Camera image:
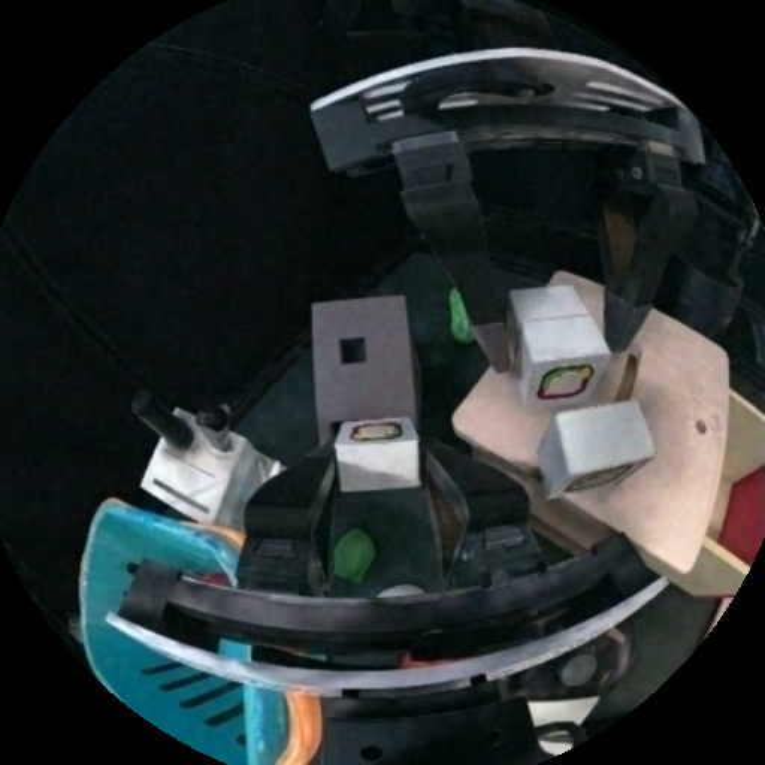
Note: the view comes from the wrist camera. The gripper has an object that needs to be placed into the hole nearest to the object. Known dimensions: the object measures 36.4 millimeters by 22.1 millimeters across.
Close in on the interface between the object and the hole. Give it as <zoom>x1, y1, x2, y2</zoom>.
<zoom>300, 380, 490, 570</zoom>
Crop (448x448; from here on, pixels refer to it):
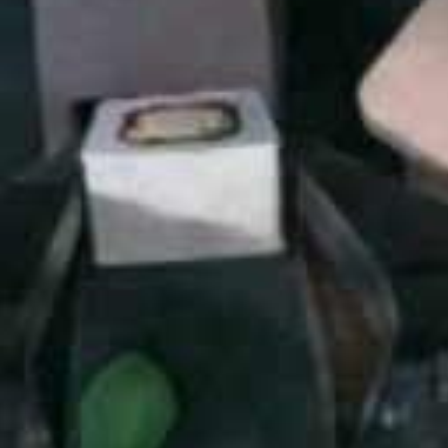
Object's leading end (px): (182, 139)
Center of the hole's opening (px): (139, 138)
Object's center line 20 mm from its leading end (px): (183, 173)
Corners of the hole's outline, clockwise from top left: (68, 100), (203, 90), (210, 175), (76, 184)
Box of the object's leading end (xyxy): [100, 88, 260, 187]
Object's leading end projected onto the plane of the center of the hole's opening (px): (183, 125)
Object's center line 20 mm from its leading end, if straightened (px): (181, 151)
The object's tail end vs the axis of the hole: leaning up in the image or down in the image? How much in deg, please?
13° down
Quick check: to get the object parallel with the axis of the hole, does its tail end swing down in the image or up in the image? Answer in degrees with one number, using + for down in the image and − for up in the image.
-13
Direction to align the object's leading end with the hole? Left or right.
Left
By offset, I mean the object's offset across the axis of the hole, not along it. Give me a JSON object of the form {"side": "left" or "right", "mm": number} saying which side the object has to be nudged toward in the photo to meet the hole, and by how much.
{"side": "left", "mm": 12.7}
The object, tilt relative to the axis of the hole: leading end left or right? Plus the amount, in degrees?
1° left
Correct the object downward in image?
Yes
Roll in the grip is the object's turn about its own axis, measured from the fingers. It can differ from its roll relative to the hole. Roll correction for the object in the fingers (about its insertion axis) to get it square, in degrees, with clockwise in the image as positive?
3°
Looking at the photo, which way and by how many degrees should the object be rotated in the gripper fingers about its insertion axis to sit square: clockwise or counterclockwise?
clockwise, 3°
